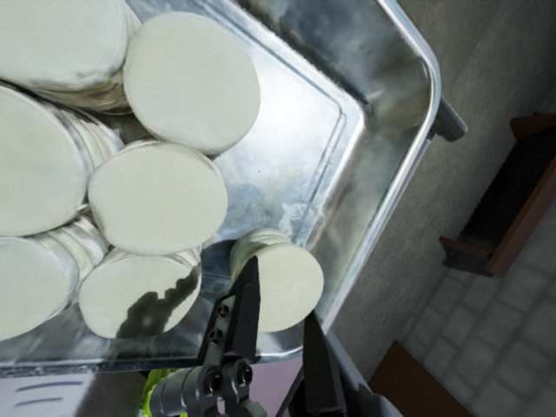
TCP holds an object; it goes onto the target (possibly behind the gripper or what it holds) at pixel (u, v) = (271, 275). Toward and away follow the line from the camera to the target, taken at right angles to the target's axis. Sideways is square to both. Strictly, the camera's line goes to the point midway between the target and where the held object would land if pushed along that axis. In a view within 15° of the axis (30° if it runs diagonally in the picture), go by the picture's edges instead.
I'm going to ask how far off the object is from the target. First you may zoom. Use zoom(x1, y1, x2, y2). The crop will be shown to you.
zoom(180, 180, 390, 390)
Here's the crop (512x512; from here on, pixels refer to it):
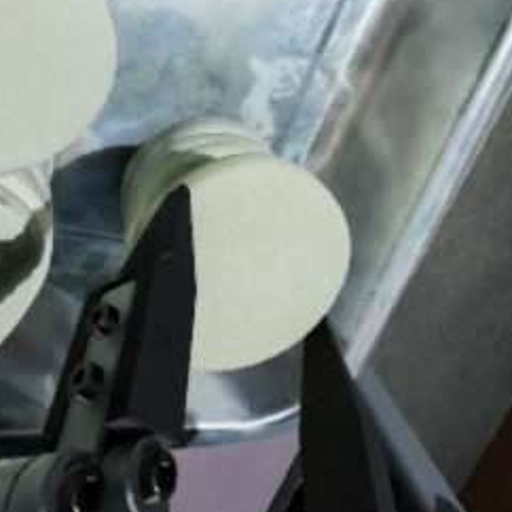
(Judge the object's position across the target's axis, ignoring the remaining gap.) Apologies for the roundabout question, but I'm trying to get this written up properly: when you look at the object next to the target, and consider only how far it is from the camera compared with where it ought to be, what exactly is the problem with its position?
It's too close to the camera
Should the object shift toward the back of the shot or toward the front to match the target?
Toward the back
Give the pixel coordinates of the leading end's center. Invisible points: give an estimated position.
[240, 256]
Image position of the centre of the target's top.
[223, 231]
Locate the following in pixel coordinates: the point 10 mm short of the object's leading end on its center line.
[252, 277]
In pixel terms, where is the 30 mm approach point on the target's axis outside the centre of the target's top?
[249, 282]
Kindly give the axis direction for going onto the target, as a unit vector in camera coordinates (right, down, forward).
[-0.35, -0.25, 0.90]
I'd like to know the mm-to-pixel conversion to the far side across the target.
1.9
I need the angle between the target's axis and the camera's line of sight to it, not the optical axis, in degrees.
40 degrees
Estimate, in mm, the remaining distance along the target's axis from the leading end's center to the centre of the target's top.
35.2 mm
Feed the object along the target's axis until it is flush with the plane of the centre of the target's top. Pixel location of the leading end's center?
[210, 199]
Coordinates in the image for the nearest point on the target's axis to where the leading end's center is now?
[255, 293]
